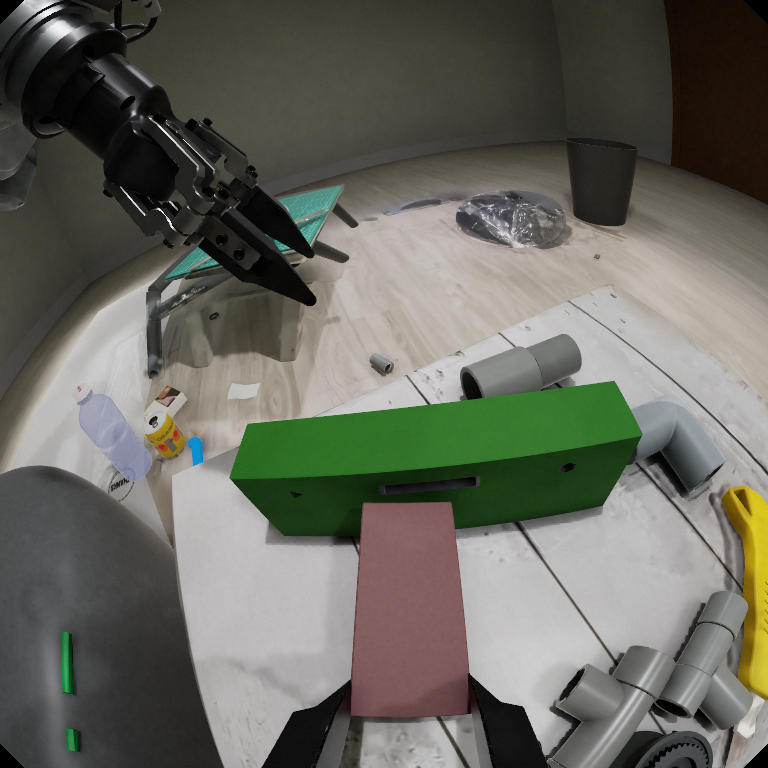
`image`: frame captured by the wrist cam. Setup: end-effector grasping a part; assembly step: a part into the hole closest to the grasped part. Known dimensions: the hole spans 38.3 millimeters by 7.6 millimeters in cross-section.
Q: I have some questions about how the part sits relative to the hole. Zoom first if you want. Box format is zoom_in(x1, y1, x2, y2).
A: zoom_in(190, 408, 550, 768)
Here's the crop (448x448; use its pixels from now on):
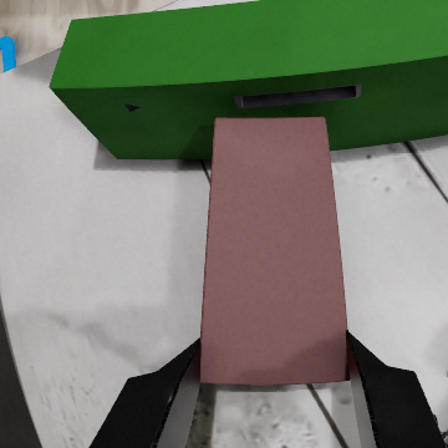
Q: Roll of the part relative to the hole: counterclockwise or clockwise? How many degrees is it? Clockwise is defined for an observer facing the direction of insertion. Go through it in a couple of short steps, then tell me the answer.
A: Across its leading end, its midline runs from (215, 120) to (324, 120)
Matched to the hole, that would run from (216, 124) to (324, 115)
So it's rolled about 12° clockwise
Answer: Clockwise, 12 degrees
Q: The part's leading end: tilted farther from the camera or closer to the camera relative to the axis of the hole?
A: Closer
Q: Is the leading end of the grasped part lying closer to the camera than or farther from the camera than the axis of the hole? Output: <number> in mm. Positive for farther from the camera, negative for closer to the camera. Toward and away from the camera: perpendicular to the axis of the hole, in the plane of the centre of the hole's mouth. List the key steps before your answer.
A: Leading end at (270, 120), hole at (297, 97)
Gap along the axis ≈ 5.7 mm
Pushed straight in, it lands at (269, 106)
Its miss has a component of 7.3 px farther from the camera
Scale that way ≈ 1.49 px/mm
Offset = 7.3 / 1.49 = 4.9 mm
Answer: 4.9
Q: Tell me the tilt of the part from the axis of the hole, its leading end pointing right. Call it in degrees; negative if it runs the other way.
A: -1
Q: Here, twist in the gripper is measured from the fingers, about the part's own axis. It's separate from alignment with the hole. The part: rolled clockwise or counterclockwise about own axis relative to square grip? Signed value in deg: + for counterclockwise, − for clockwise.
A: -7
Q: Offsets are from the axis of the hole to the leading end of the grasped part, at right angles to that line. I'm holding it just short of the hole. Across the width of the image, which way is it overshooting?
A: To the left.
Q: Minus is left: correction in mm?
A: 9.3 mm
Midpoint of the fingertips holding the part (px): (275, 338)
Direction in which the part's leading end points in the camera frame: [0.01, -0.74, 0.68]
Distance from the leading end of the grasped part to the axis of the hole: 10.6 mm
